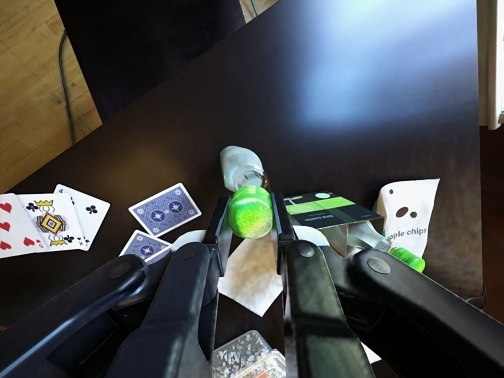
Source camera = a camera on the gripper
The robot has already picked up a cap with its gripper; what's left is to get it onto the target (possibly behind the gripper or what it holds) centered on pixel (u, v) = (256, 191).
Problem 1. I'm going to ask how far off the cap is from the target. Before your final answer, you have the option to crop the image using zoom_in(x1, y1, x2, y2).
zoom_in(210, 170, 310, 270)
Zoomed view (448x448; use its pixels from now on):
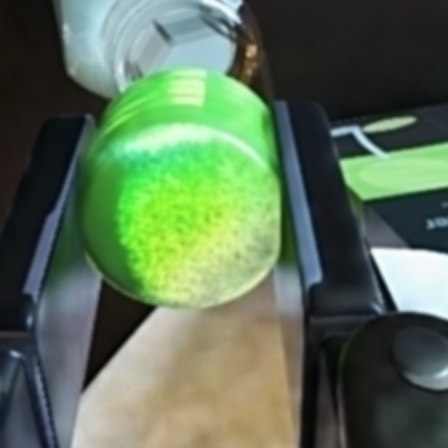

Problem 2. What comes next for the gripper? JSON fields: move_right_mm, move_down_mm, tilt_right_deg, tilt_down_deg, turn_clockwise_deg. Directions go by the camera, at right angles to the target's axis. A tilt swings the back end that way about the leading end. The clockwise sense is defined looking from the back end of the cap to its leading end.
{"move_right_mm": 4.4, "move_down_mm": -6.6, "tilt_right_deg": 15, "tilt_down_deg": -4, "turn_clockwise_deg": 0}

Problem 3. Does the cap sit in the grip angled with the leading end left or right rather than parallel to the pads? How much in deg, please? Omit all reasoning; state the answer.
Right, 1°

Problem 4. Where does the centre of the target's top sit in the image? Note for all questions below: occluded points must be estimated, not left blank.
(208, 93)

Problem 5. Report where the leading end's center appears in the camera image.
(187, 154)

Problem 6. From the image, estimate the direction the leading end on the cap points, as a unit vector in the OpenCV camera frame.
[0.05, -0.36, 0.93]

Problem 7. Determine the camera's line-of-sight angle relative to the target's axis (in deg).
22°

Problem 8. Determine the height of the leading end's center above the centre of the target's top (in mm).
6.3 mm

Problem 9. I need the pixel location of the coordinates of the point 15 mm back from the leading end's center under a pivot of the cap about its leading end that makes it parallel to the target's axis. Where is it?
(213, 203)

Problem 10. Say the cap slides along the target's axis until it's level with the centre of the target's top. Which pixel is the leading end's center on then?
(178, 138)
